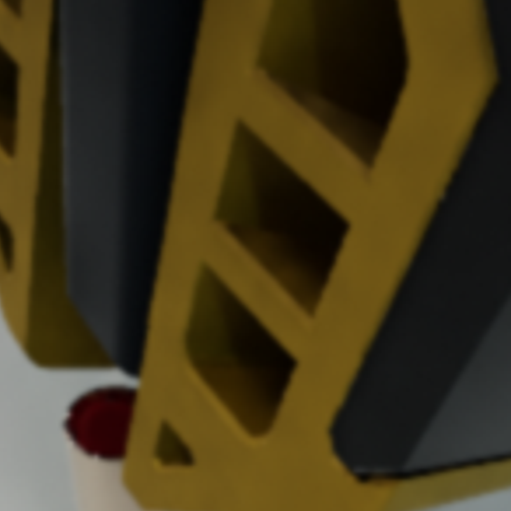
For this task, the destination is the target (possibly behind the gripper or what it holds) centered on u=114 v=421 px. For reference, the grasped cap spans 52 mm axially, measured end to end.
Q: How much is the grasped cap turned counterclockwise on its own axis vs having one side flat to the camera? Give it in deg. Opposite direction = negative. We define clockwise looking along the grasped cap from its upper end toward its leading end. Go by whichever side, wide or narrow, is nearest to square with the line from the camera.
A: +32.5
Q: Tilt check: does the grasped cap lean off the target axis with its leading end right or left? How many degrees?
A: left, 4.2 degrees
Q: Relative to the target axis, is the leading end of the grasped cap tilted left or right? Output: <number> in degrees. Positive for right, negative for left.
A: -4.2
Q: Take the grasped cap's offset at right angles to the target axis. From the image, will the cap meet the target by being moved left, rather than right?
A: Yes
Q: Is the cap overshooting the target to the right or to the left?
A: right
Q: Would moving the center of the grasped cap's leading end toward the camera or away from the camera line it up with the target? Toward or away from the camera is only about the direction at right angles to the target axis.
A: toward
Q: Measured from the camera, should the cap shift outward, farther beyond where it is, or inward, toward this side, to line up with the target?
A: Inward
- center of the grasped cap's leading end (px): (166,309)
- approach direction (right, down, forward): [-0.20, 0.61, 0.77]
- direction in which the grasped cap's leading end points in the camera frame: [-0.26, 0.62, 0.74]
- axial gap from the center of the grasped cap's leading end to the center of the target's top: 8.6 mm
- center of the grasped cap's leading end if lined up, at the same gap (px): (109,361)
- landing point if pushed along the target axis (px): (167,369)
